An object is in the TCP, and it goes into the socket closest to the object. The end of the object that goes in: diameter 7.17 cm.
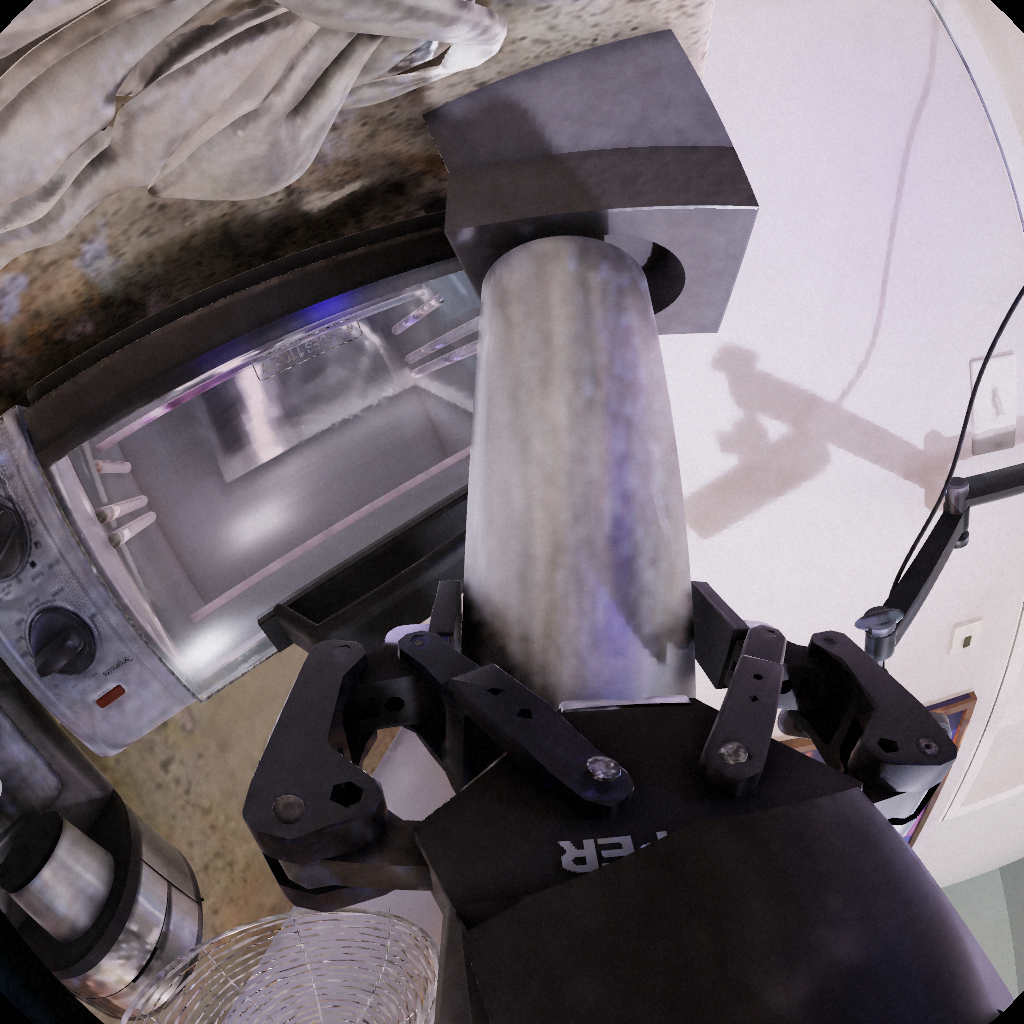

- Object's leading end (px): (564, 292)
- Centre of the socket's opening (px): (605, 286)
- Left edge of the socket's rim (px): (525, 294)
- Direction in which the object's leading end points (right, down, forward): [0.00, -0.97, 0.24]
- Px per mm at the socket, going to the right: 2.2
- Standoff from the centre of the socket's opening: 8 mm
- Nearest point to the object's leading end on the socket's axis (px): (607, 301)
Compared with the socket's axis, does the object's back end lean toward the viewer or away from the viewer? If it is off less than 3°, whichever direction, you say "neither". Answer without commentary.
Toward
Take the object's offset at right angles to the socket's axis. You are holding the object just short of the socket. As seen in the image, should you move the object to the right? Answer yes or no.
Yes
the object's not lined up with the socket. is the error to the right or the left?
to the left
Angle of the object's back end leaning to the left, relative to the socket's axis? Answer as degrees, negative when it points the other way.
0
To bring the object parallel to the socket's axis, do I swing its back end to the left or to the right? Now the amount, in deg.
0°
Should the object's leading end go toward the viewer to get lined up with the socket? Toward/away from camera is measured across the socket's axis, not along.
No
